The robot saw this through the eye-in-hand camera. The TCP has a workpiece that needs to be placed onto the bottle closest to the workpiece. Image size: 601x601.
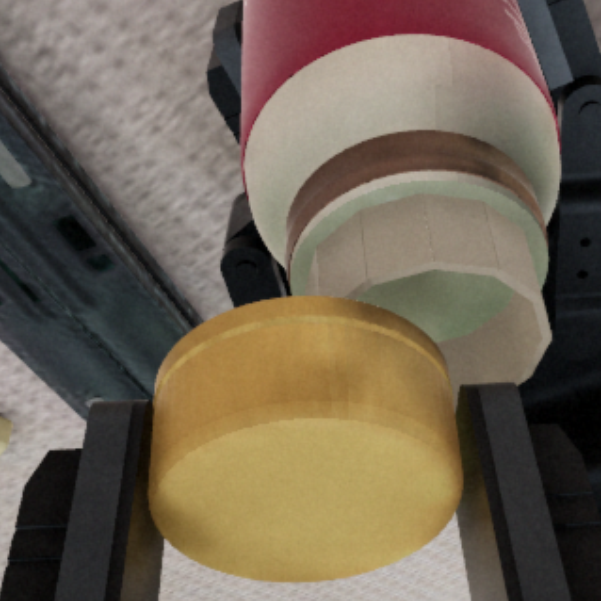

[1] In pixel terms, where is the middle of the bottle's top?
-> (431, 348)
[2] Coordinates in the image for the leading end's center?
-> (304, 394)
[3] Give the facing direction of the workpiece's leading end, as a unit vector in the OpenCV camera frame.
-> [-0.09, -0.71, 0.70]
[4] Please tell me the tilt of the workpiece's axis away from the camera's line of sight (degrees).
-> 52
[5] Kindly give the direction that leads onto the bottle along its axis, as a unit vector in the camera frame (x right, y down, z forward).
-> [-0.10, -0.71, 0.70]
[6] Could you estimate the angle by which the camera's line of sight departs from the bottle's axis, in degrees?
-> 50
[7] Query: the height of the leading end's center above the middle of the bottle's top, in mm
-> 4.4
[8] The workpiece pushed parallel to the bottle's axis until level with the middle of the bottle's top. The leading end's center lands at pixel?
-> (303, 370)
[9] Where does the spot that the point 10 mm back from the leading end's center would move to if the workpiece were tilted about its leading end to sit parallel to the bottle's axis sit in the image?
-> (307, 456)
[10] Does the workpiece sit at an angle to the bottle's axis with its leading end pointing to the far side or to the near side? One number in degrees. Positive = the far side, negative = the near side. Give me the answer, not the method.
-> 0
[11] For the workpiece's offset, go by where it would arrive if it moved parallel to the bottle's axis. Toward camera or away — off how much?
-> 1.8 mm away from the camera.
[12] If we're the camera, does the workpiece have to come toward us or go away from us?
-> toward us
